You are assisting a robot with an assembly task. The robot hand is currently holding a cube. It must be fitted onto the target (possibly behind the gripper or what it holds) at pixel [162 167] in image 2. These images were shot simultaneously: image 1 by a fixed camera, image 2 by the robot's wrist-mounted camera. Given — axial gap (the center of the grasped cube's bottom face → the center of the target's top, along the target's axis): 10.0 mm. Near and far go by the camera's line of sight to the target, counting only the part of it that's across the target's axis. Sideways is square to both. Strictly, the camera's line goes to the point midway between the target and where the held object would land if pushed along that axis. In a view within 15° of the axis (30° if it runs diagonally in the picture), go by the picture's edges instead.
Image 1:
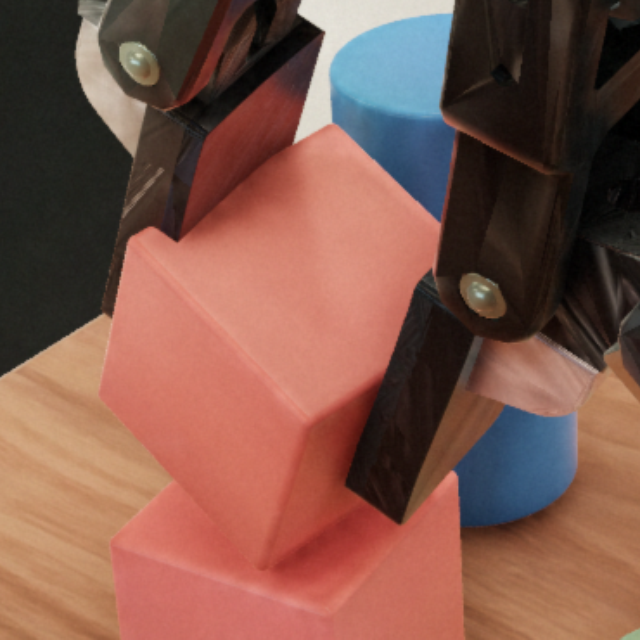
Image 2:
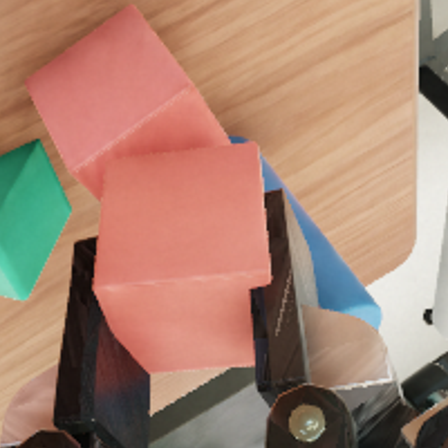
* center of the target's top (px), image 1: x=284, y=504
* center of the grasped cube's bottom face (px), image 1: x=274, y=421
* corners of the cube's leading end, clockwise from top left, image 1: x=92, y=394, x=288, y=277, x=455, y=447, x=259, y=578
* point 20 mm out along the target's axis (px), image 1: x=271, y=354
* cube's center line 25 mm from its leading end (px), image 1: x=314, y=286
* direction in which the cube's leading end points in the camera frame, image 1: [-0.13, 0.65, 0.75]
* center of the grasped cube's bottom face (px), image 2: x=192, y=199
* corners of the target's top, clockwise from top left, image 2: x=68, y=174, x=194, y=83, x=244, y=161, x=135, y=237
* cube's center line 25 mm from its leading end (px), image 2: x=195, y=309
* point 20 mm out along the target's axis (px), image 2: x=207, y=237
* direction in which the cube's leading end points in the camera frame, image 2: [0.00, -0.73, 0.69]
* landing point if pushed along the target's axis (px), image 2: x=170, y=166
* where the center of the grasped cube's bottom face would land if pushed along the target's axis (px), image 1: x=280, y=494
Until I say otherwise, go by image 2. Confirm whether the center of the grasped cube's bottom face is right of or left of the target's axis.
right
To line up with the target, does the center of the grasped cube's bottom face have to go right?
no
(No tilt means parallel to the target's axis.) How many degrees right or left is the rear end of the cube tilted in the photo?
23.6° left.
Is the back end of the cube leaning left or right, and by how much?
Left, 23.6°
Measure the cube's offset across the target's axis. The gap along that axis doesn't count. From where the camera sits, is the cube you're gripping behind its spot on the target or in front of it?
Behind
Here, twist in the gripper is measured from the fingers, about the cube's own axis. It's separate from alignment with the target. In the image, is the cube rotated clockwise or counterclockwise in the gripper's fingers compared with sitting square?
clockwise
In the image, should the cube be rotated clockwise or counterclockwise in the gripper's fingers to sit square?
counterclockwise
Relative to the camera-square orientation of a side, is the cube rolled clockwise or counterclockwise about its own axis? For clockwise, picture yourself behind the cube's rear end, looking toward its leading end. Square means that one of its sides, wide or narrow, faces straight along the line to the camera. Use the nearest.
counterclockwise
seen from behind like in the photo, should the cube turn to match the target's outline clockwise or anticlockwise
anticlockwise
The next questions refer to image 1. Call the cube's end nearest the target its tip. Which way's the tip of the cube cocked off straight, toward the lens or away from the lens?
Away
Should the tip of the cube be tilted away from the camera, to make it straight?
No
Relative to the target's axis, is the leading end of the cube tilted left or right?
left
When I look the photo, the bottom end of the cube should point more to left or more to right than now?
right
